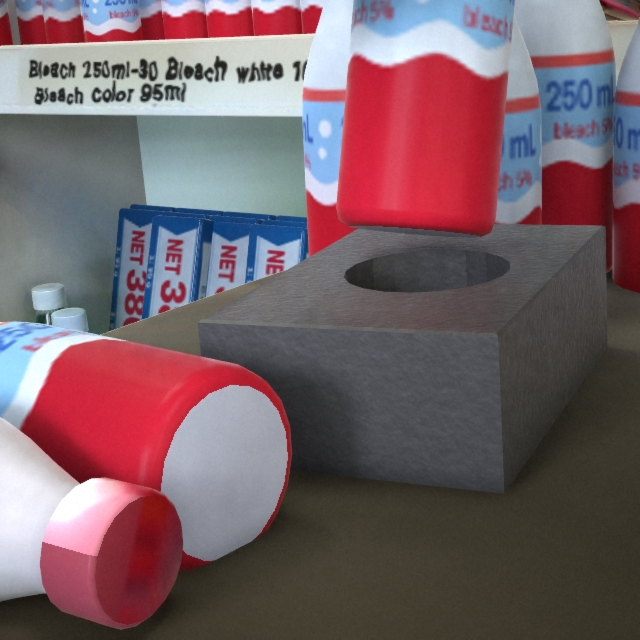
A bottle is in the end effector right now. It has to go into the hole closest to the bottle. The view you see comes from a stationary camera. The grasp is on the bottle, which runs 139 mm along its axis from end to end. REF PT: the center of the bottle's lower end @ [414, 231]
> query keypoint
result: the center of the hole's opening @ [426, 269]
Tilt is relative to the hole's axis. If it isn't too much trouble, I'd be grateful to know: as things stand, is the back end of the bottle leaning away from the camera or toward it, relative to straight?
Away
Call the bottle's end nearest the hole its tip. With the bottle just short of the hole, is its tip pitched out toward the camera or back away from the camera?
Out toward the camera
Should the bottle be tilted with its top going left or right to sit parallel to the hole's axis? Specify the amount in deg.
Left, 8°
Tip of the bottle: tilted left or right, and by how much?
Left by 8°
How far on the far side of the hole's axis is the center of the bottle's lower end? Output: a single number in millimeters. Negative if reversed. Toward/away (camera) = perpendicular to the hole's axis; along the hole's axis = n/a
12
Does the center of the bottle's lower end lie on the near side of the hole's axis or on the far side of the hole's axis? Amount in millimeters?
Far side, 12 mm
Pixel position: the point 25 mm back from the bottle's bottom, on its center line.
[422, 143]
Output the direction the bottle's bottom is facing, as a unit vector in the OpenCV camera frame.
[-0.08, 1.00, 0.03]
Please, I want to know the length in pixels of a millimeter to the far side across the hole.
0.9
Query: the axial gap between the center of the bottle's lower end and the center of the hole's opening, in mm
8 mm
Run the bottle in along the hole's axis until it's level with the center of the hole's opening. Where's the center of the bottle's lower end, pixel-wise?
[416, 259]
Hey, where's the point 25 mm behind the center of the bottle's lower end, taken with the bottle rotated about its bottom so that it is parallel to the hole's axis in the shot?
[409, 144]
